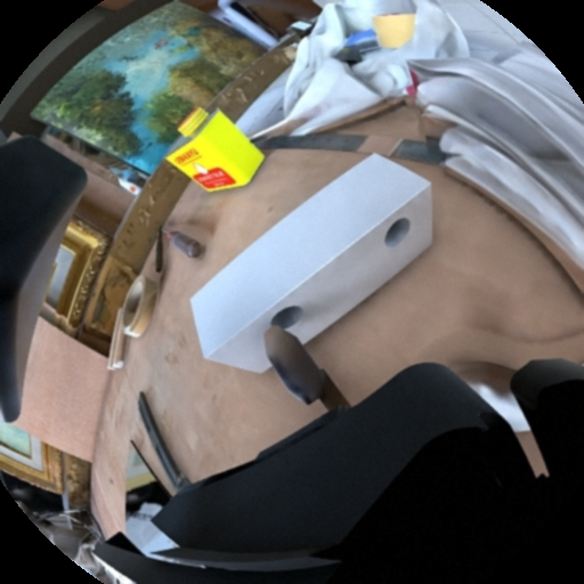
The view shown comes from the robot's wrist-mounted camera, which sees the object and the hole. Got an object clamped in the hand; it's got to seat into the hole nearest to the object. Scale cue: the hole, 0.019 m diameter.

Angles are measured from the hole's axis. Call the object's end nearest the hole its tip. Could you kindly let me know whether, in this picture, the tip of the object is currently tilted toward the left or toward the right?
The tip is tilted toward the left.
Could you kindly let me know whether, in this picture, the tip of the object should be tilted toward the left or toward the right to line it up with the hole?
The tip should be tilted toward the right.
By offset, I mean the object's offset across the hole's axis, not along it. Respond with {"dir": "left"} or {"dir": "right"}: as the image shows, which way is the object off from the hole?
{"dir": "left"}
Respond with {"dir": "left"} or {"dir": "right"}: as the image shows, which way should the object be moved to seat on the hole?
{"dir": "right"}
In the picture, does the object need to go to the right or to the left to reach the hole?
It needs to go to the right.
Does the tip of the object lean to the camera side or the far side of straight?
It leans to the camera side, by 11°.
